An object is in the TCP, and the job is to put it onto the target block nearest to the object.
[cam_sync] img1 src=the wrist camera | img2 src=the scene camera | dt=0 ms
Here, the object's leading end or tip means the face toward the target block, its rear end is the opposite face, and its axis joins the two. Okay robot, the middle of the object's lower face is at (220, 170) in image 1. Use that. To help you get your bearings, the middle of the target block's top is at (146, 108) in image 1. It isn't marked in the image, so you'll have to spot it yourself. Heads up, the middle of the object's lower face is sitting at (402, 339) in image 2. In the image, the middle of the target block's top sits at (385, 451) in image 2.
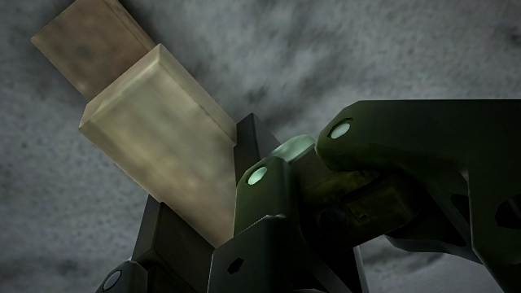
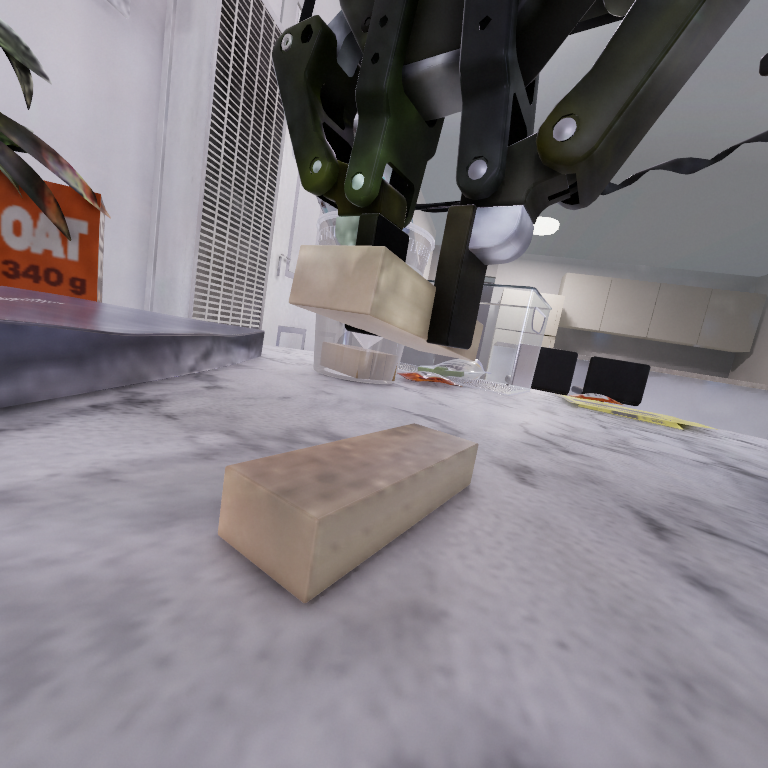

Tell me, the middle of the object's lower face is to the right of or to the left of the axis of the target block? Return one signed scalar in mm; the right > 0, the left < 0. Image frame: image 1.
+24.0

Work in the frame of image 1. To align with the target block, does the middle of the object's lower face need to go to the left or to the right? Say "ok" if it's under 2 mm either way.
left

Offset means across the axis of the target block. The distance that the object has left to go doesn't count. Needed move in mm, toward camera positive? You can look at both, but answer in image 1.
3.8 mm

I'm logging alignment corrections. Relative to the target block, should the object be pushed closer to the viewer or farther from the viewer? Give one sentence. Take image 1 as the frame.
It should be pushed closer to the viewer.

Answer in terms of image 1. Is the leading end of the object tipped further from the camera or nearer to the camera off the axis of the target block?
nearer

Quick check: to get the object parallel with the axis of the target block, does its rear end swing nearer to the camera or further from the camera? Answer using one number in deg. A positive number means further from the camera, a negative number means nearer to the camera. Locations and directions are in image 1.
-4

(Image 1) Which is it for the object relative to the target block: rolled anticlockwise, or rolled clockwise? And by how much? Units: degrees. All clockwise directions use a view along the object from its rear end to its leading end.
anticlockwise, 1 degree

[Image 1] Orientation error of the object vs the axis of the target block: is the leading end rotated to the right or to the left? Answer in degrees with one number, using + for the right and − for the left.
-4
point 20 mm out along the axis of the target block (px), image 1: (138, 132)
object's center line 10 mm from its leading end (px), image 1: (222, 190)
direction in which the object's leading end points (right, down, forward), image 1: [-0.13, -0.47, 0.87]
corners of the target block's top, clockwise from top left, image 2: (221, 464), (413, 422), (480, 443), (318, 522)
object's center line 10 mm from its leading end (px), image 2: (409, 308)
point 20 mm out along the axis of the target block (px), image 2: (399, 376)
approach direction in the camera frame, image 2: [-0.17, 0.98, 0.13]
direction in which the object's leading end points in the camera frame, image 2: [-0.22, 0.97, 0.05]
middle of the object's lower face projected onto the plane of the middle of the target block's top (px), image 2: (387, 427)
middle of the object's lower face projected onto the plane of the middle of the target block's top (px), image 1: (219, 131)
